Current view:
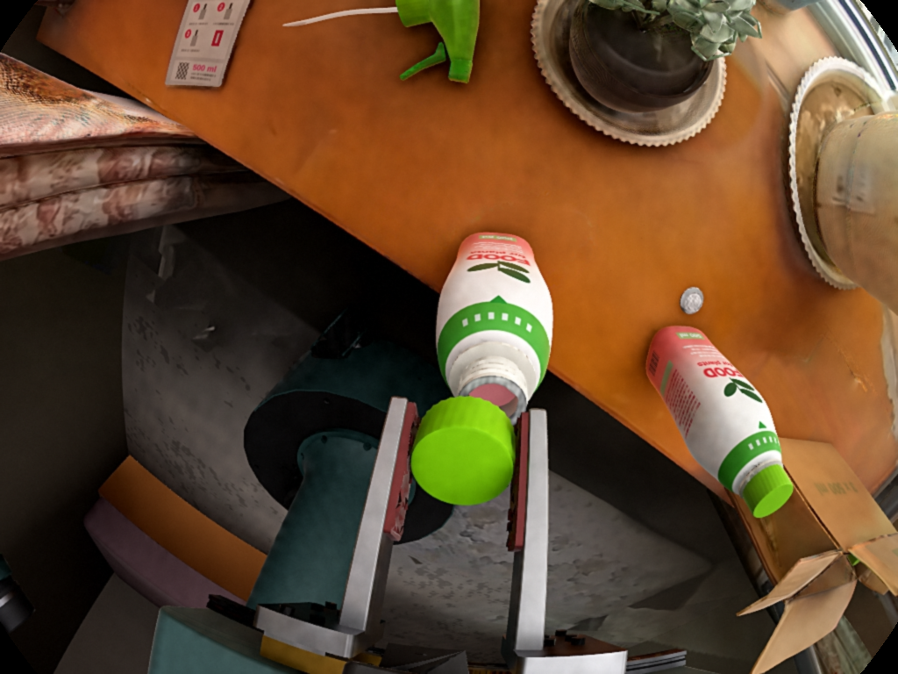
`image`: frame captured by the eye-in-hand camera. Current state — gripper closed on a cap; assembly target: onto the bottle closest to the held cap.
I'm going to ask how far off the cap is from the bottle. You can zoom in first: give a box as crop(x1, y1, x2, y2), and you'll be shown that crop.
crop(370, 340, 550, 520)
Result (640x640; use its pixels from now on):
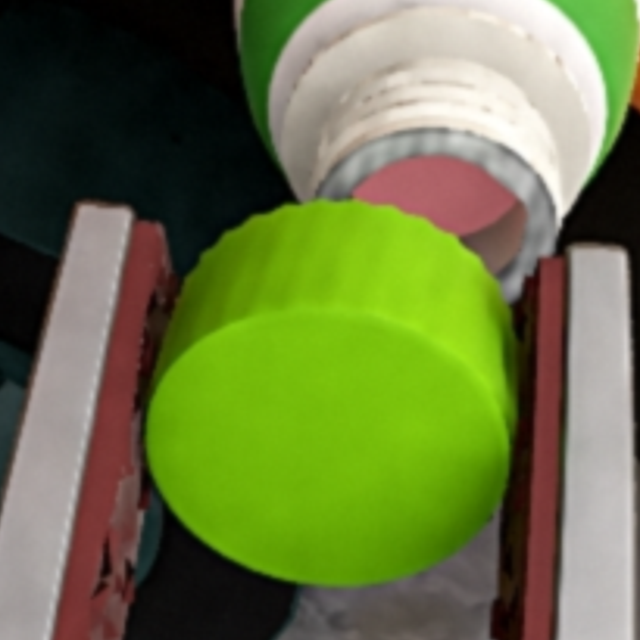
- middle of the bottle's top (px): [433, 232]
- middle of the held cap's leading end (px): [342, 349]
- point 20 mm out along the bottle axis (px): [427, 366]
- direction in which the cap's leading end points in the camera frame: [0.13, -0.32, 0.94]
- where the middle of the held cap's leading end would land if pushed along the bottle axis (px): [356, 237]
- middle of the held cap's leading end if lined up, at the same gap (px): [428, 345]
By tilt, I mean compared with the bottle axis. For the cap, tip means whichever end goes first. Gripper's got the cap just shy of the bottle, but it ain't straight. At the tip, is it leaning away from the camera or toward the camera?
Away
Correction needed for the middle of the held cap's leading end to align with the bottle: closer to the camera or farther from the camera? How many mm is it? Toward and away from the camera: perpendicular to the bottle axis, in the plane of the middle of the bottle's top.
closer, 1.4 mm
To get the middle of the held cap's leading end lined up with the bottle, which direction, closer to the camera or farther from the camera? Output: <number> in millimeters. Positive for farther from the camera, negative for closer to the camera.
-1.4
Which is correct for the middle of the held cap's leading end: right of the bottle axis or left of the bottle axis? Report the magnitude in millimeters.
left, 7.7 mm
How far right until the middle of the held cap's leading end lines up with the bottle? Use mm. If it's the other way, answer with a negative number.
+7.7
